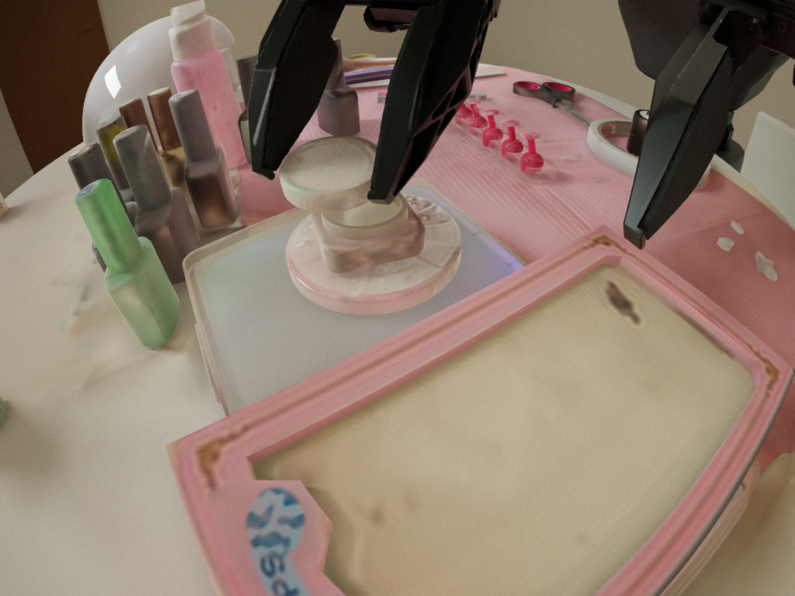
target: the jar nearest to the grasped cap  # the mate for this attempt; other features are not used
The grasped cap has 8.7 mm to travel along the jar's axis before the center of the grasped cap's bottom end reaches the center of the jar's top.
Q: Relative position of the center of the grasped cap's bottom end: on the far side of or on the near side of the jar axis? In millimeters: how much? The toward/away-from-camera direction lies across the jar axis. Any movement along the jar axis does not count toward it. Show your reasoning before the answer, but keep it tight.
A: Leading end at (334, 179), jar at (363, 205)
Gap along the axis ≈ 8.7 mm
Pushed straight on, it lands at (338, 204)
Its miss has a component of 5.2 px to the far side
Scale that way ≈ 1.67 px/mm
Offset = 5.2 / 1.67 = 3.1 mm
Answer: 3.1 mm to the far side

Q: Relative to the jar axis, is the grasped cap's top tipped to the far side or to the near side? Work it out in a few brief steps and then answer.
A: If it were straight, the grasped cap would be seen about 63° from end-on
It's seen about 53° from end-on
Its top leans 63 - 53 = 10° to the near side, so its leading end points to the far side
Answer: Near side
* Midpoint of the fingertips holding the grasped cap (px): (315, 191)
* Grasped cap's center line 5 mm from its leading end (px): (332, 165)
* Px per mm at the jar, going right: 3.3
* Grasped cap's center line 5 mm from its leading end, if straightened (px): (332, 164)
